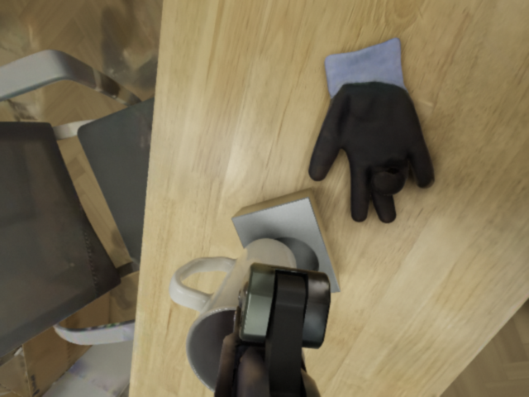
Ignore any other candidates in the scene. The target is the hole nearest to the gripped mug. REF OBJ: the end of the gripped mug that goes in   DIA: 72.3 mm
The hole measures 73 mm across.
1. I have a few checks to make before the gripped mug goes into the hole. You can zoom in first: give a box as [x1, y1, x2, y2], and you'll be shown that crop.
[210, 200, 360, 350]
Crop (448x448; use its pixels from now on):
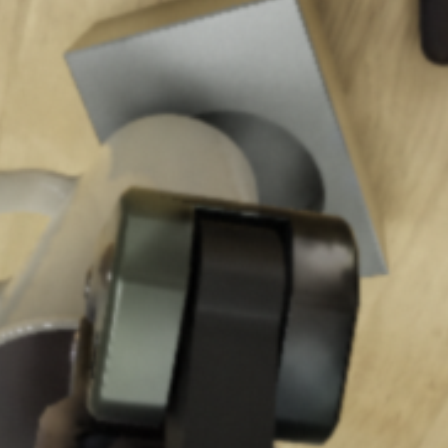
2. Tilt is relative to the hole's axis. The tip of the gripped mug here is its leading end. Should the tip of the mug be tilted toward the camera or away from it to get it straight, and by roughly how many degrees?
Toward the camera, 5°
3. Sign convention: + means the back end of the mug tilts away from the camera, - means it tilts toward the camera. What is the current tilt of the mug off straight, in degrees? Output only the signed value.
-5
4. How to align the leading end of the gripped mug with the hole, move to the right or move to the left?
Right
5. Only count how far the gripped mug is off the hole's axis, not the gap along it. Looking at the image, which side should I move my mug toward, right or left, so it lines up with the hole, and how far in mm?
Right, 23.9 mm
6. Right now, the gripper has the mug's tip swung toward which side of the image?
Left
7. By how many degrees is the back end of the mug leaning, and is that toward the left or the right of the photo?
5°, toward the right.
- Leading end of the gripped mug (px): (173, 190)
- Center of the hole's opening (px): (234, 190)
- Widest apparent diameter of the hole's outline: 178 px
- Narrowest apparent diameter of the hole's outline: 149 px
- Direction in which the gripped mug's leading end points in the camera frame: [0.15, -0.24, 0.96]
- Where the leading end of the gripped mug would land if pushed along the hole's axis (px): (178, 176)
